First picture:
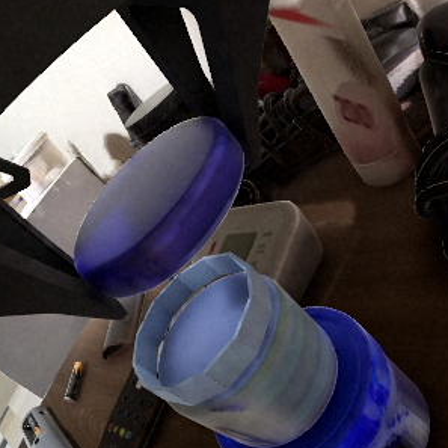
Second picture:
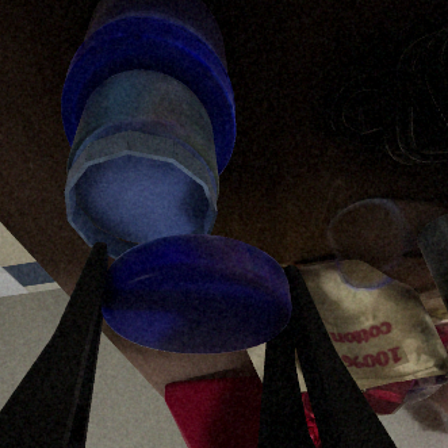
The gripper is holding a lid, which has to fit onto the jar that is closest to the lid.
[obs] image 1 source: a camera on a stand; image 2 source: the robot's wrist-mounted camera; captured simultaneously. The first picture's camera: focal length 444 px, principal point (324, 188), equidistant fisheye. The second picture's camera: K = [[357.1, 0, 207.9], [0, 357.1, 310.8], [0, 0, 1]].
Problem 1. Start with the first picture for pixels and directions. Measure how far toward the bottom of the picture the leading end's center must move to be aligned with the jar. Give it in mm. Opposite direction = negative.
19.2

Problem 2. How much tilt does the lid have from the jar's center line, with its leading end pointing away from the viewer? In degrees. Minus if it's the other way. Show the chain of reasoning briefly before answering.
Leading end at (167, 217)
10 mm back along its center line: (145, 195)
If it were straight, that would be at (144, 194)
The difference has a component of 0.7 px toward the viewer
At about 1.04 px/mm, that's 0.7 / 1.04 = 0.7 mm
Its tail end leans asin(0.7 / 10) = 4° that way, so its leading end points away from the viewer
Answer: 4
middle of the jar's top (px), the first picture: (187, 317)
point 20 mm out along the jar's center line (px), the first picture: (143, 281)
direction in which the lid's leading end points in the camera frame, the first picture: [0.48, 0.66, 0.58]
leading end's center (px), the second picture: (196, 288)
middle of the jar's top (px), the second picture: (142, 218)
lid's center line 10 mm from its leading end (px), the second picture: (196, 314)
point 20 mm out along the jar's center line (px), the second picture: (139, 261)
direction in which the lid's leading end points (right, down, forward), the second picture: [-0.02, -0.88, 0.47]
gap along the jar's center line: 28.1 mm
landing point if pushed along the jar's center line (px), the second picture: (194, 226)
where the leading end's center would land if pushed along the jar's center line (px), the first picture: (226, 274)

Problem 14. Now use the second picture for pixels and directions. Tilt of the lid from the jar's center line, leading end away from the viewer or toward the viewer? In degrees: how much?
toward, 4°

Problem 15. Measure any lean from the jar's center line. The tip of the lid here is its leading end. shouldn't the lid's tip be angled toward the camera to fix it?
no
